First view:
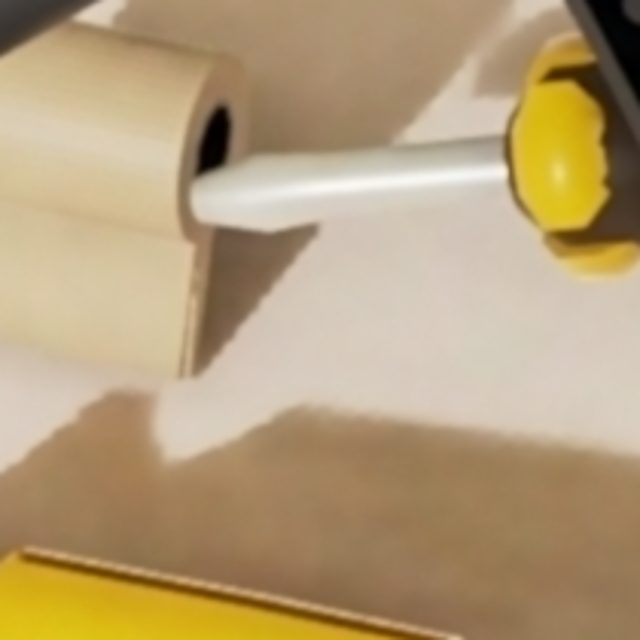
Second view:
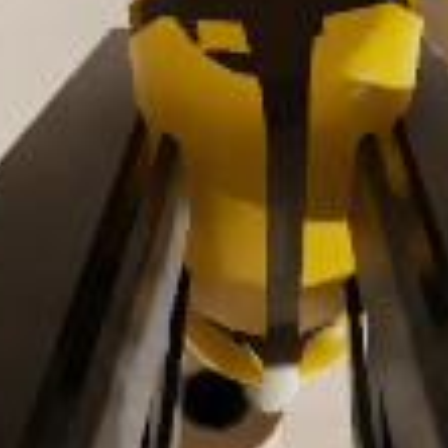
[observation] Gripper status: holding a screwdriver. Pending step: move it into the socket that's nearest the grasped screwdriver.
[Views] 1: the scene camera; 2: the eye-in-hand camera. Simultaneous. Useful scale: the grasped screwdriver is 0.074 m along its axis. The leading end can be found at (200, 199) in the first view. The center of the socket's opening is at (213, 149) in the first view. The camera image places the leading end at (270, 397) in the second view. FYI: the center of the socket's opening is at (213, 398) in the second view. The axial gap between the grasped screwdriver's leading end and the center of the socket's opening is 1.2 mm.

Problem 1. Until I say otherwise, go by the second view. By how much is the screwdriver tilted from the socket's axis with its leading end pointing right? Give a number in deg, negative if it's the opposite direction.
4
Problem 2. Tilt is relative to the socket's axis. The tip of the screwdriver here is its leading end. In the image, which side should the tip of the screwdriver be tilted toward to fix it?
Left
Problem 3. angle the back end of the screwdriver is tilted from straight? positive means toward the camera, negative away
+18°
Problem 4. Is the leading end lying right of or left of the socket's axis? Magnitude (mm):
Right, 5.5 mm
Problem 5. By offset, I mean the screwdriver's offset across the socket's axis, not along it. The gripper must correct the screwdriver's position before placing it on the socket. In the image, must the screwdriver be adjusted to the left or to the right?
To the left
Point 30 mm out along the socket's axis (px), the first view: (612, 236)
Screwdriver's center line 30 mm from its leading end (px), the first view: (598, 153)
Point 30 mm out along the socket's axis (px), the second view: (250, 194)
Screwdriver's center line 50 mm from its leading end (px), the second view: (272, 173)
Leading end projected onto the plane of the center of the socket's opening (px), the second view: (269, 404)
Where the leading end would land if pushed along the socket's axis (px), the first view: (184, 196)
